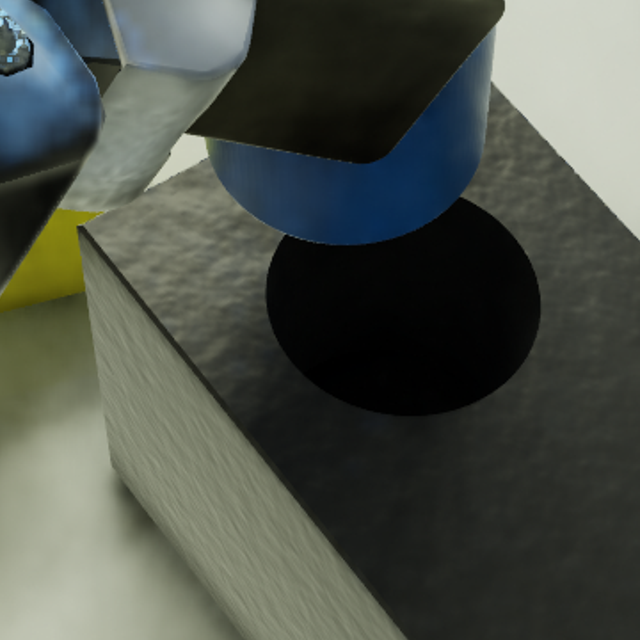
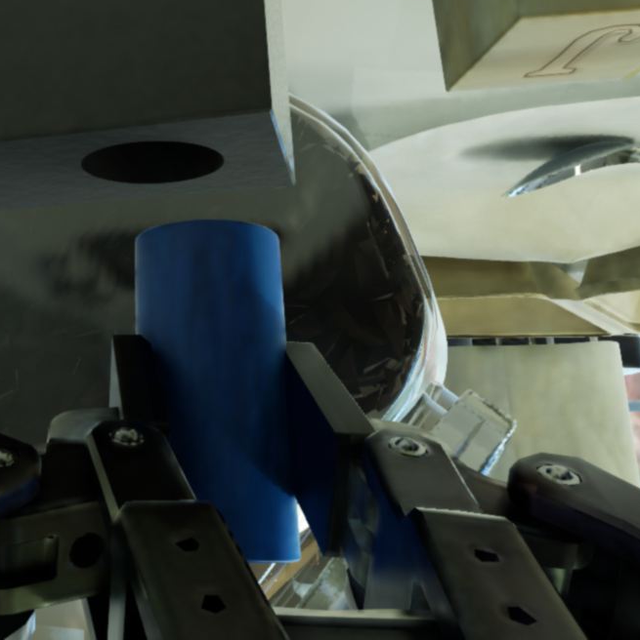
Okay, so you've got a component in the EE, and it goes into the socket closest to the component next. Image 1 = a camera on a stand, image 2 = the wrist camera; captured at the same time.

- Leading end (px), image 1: [345, 128]
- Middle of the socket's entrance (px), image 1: [404, 295]
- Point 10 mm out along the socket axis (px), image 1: [412, 242]
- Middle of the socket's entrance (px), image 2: [152, 164]
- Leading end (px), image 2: [206, 239]
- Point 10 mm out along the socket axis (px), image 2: [153, 208]
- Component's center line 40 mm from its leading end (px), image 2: [213, 443]
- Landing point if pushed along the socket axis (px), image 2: [202, 157]
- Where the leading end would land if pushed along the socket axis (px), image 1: [336, 231]

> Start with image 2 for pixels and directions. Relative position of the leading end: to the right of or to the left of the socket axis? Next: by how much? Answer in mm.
Right, 10.7 mm

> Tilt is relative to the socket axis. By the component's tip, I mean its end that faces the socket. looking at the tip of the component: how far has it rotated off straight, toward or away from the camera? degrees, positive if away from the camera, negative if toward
+4°

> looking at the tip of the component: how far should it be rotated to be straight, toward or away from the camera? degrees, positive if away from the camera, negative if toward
-4°

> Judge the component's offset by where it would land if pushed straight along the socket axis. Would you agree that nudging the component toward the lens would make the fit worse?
Yes

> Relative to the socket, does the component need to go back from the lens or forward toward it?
Back from the lens, 3.3 mm.

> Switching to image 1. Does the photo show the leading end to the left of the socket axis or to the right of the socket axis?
Left

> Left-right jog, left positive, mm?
-8.3 mm
